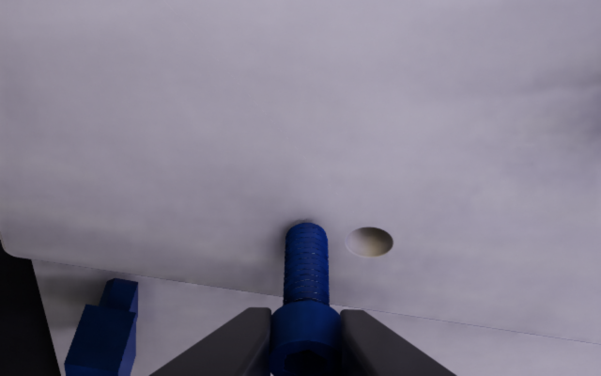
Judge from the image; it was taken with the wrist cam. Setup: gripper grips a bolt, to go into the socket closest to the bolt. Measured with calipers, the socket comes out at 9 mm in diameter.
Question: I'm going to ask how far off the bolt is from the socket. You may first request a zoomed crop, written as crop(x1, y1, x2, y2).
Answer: crop(160, 56, 480, 376)
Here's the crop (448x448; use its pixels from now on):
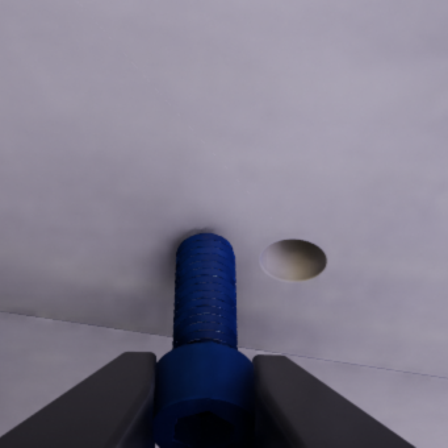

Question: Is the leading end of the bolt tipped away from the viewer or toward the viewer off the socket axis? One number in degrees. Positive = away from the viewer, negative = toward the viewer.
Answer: 5

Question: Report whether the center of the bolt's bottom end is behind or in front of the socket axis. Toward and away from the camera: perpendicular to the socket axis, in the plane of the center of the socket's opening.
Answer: In front

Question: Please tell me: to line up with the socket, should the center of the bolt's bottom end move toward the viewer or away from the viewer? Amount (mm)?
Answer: Away, 2.7 mm

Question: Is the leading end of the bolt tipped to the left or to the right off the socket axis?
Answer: Left

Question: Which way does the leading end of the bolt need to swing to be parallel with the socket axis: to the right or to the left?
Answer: Right
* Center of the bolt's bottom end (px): (205, 254)
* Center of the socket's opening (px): (293, 261)
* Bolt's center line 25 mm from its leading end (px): (204, 407)
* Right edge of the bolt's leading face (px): (235, 254)
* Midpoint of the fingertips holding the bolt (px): (214, 378)
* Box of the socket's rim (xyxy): [261, 240, 325, 281]
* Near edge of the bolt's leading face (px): (205, 232)
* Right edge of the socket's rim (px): (325, 263)
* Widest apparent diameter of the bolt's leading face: 60 px
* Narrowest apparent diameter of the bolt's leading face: 42 px
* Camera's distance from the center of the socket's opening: 13.0 cm
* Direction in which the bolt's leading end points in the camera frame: [0.01, -0.65, 0.76]
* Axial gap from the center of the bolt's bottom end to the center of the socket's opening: 1.9 mm
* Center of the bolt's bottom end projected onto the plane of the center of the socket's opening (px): (206, 243)
